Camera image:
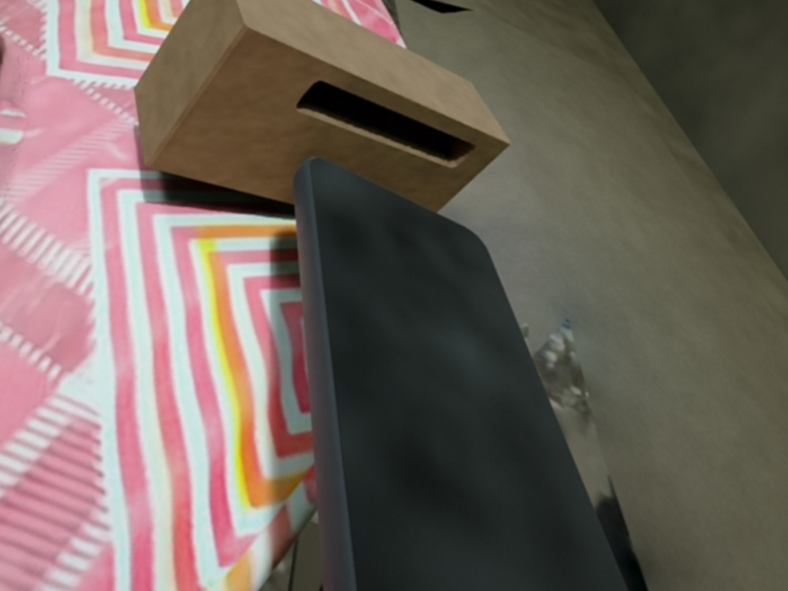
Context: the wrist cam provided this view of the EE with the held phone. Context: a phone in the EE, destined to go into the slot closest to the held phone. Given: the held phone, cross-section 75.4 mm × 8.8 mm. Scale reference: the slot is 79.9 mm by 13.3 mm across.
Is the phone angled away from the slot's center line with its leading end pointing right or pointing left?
Right

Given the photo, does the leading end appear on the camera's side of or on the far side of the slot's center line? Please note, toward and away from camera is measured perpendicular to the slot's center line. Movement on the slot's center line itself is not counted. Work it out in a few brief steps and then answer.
Leading end at (392, 201), slot at (394, 129)
Gap along the axis ≈ 21.2 mm
Pushed straight in, it lands at (371, 156)
Its miss has a component of 14.3 px away from the camera
Scale that way ≈ 1.81 px/mm
Offset = 14.3 / 1.81 = 7.9 mm
Answer: Far side

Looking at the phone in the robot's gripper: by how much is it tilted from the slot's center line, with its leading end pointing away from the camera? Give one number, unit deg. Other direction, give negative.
16

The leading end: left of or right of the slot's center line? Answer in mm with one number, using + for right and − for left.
-11.3

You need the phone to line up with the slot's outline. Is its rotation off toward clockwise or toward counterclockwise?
It's off toward counterclockwise.

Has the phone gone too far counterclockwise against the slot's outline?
Yes

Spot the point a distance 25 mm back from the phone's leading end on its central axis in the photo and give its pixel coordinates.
(405, 252)

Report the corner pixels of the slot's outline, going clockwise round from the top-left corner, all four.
(316, 78), (478, 146), (454, 169), (291, 109)

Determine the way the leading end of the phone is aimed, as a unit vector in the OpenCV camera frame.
[-0.10, -0.58, 0.80]

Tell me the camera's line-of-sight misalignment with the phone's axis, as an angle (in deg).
40
